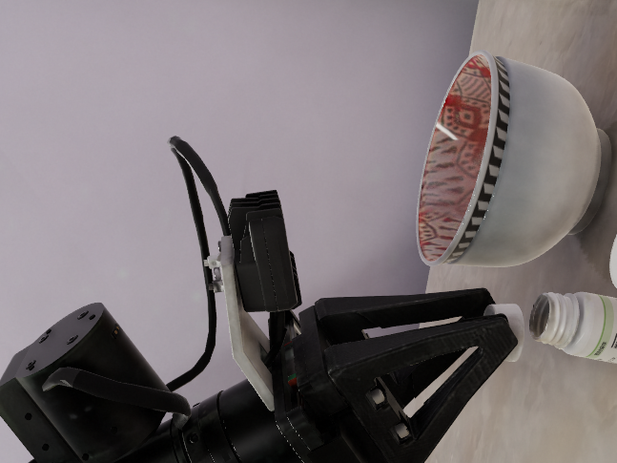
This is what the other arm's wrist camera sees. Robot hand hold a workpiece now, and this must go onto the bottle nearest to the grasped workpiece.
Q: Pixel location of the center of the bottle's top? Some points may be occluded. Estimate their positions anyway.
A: (539, 316)
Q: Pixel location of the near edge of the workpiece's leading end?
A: (524, 335)
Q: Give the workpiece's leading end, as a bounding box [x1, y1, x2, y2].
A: [505, 304, 524, 361]
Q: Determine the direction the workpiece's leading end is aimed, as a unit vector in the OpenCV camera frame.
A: [0.99, 0.03, -0.12]
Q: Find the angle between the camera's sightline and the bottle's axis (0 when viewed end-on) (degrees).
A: 69°
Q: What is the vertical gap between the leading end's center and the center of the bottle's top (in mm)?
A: 9.4 mm
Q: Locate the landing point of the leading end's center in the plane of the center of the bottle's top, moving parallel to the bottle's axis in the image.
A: (535, 336)
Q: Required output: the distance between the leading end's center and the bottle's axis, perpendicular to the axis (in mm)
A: 9.3 mm
